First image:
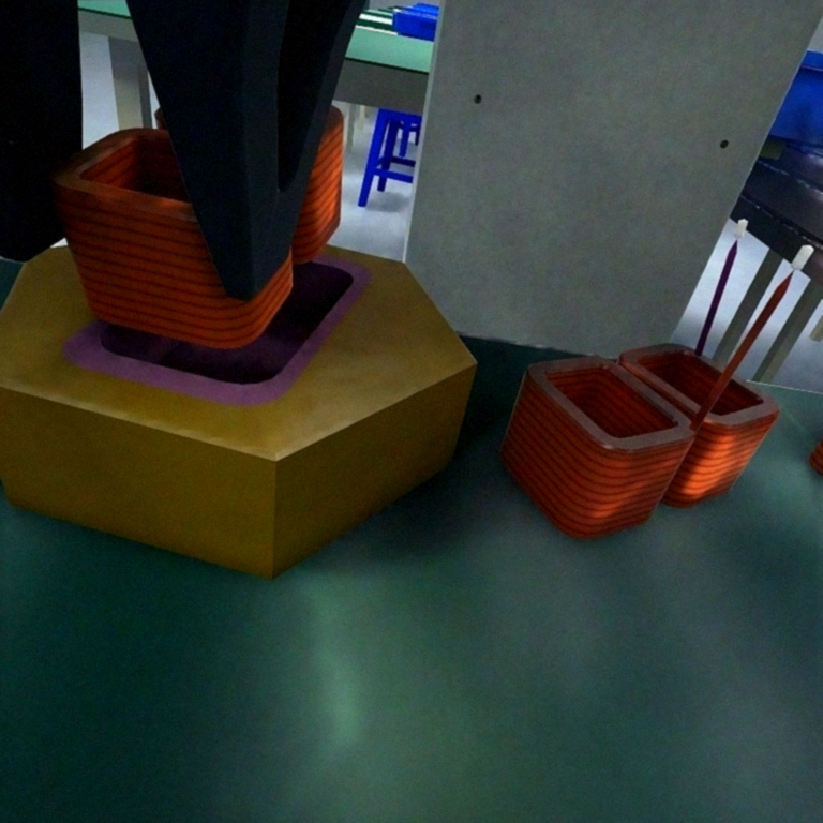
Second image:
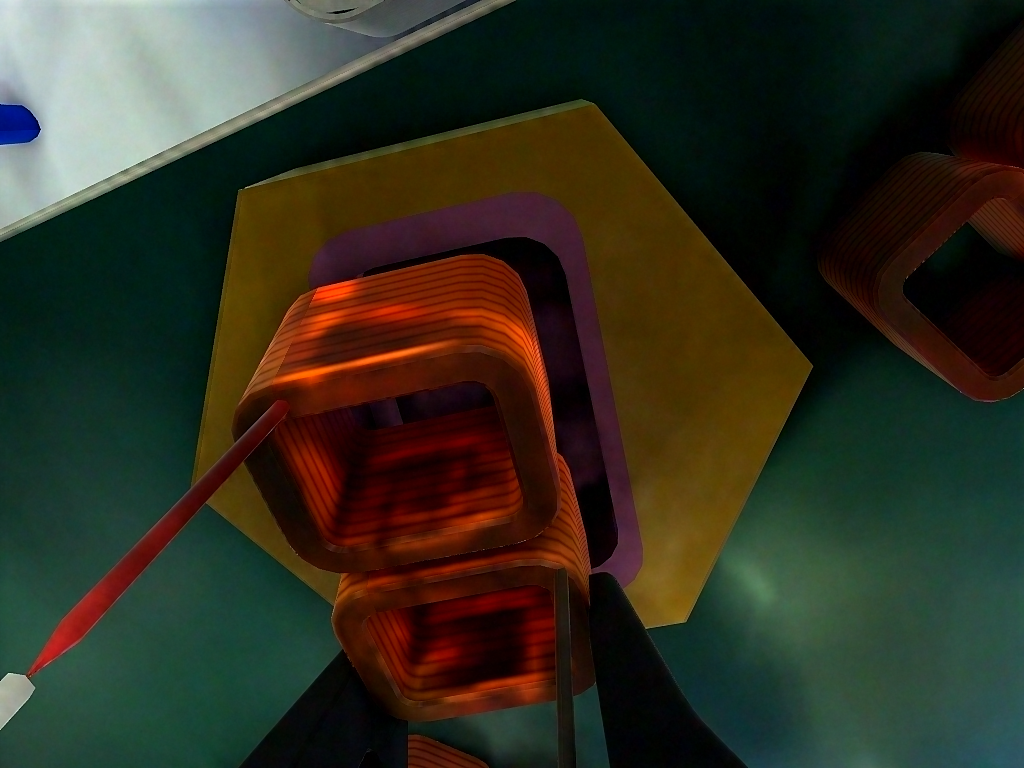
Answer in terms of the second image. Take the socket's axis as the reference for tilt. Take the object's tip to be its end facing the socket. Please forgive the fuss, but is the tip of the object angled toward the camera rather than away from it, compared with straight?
Yes

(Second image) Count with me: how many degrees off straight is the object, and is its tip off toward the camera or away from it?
9 degrees, toward the camera.

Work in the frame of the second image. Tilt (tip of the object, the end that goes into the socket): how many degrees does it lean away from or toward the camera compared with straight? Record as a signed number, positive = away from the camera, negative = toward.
-9°

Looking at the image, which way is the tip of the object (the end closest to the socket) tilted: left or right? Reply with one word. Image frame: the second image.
left

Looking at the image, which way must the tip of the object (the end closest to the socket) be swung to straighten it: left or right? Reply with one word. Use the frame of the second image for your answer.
right

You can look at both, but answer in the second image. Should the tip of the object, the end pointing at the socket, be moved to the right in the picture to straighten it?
Yes

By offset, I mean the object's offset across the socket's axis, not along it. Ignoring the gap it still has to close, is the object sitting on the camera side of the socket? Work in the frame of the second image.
Yes

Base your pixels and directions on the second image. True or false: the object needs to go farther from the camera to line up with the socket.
True

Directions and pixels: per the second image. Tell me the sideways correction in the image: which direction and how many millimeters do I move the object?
Right, 5 mm

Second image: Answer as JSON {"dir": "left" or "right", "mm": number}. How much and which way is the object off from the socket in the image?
{"dir": "left", "mm": 5}

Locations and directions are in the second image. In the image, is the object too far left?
Yes
